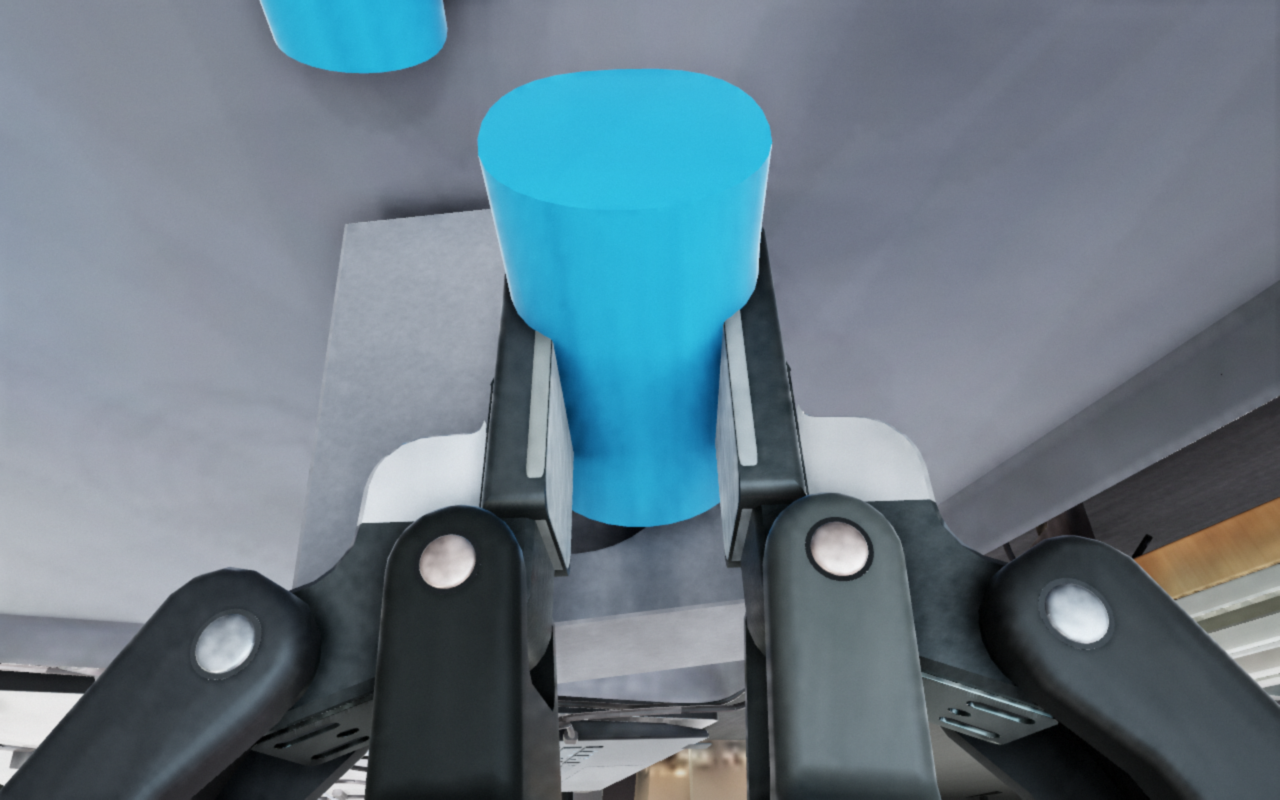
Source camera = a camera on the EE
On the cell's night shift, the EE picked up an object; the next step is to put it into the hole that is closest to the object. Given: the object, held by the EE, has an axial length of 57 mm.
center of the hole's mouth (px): (575, 485)
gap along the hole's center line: 12.1 mm
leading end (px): (643, 457)

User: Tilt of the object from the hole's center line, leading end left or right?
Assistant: left

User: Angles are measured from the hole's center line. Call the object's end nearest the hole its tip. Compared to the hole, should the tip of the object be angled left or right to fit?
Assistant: Right.

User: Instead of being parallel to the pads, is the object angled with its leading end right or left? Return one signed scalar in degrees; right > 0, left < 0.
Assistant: -1.5

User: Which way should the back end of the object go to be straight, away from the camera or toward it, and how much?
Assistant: Toward the camera, 4.2 degrees.
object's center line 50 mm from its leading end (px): (640, 194)
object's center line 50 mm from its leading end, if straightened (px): (628, 220)
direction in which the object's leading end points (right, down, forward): [0.01, 0.61, 0.79]

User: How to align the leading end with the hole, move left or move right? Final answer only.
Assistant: left

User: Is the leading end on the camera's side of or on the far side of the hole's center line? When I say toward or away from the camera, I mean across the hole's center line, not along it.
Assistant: camera's side
